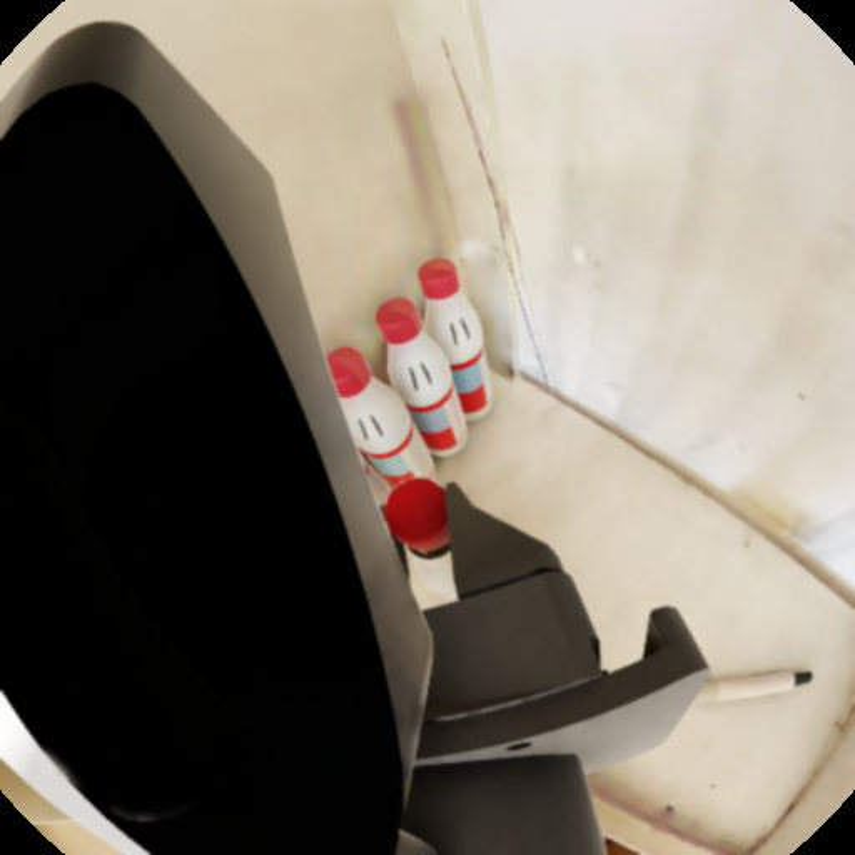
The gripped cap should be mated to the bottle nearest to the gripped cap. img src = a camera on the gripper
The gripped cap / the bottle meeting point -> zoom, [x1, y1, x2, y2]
[340, 440, 510, 610]
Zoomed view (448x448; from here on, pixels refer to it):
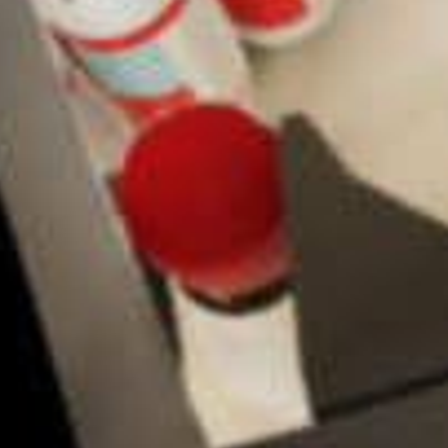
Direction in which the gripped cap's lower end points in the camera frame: [0.28, 0.47, 0.84]
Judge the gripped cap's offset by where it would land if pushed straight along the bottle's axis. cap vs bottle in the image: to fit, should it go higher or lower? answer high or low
low
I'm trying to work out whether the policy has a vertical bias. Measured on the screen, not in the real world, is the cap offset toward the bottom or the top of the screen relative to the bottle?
Top
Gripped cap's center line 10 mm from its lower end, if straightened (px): (211, 189)
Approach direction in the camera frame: [0.22, 0.49, 0.84]
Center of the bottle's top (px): (239, 245)
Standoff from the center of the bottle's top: 2.8 mm
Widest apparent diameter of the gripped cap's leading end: 175 px
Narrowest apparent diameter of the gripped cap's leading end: 160 px
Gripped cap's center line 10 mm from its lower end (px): (207, 190)
